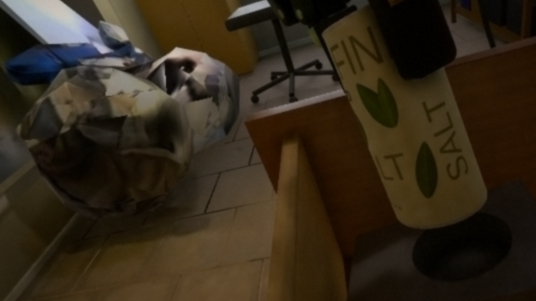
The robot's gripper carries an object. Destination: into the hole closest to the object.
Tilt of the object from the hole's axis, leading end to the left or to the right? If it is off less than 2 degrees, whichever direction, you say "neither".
Left
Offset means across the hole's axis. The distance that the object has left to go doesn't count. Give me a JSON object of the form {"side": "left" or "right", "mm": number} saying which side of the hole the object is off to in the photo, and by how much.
{"side": "right", "mm": 1}
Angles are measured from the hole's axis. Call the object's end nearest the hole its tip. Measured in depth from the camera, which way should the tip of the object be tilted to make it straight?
Away from the camera
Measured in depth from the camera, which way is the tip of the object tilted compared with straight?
Toward the camera
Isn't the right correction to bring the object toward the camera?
Yes
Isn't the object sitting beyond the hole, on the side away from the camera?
Yes
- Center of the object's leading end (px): [440, 206]
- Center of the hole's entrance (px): [458, 243]
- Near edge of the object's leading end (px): [452, 226]
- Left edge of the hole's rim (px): [412, 261]
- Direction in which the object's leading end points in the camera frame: [0.41, 0.89, 0.19]
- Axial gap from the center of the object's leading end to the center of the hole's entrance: 20 mm
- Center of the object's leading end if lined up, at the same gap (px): [440, 210]
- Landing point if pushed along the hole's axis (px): [458, 239]
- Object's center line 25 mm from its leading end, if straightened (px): [417, 162]
